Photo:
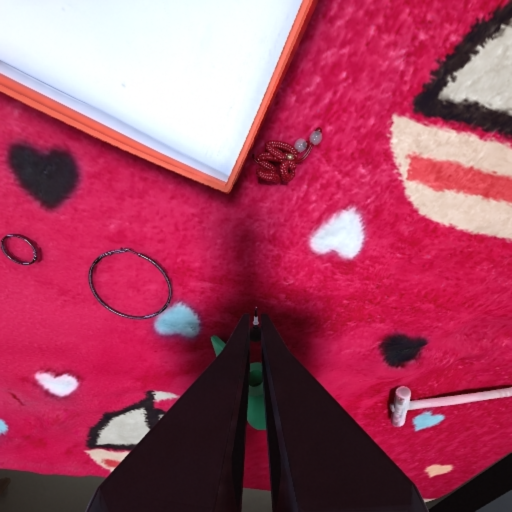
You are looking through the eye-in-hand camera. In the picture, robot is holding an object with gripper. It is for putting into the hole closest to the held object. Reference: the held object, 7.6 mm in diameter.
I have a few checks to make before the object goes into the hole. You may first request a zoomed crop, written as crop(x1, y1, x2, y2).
crop(230, 280, 350, 400)
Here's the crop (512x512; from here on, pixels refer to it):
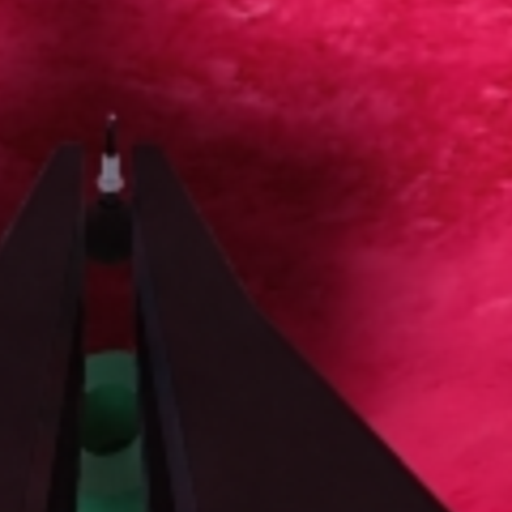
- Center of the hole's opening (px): [107, 418]
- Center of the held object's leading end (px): [108, 260]
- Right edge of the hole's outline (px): [144, 408]
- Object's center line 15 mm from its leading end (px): [110, 139]
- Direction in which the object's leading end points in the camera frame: [-0.02, 0.99, 0.15]
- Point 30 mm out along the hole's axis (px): [67, 242]
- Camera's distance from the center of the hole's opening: 13.3 cm

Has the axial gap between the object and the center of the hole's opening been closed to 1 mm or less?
No
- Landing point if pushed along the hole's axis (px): [138, 409]
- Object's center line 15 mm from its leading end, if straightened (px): [87, 159]

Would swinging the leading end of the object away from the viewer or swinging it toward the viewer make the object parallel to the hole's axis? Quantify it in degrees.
Away, 13°

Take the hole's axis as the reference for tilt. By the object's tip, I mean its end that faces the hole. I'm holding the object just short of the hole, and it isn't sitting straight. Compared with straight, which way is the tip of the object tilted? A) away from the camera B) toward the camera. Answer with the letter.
B

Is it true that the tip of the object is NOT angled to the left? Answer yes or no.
no

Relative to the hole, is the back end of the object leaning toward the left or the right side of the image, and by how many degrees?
Toward the right side, 12 degrees
